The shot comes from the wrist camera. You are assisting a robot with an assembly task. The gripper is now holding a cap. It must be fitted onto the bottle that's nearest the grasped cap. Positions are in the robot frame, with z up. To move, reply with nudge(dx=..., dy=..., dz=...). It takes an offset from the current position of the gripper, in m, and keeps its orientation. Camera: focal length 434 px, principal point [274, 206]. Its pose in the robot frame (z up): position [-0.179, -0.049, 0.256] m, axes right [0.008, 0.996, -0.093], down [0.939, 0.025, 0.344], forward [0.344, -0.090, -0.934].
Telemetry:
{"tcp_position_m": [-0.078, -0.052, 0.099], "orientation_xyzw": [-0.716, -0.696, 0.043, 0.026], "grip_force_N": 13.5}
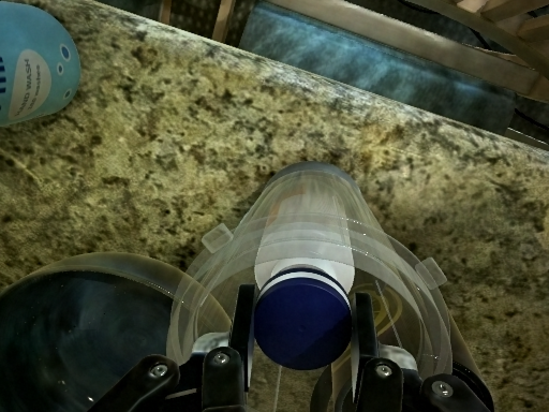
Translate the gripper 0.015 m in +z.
nudge(dx=0.000, dy=0.000, dz=0.015)

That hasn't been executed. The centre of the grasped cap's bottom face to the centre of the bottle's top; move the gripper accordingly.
nudge(dx=0.002, dy=-0.001, dz=-0.016)
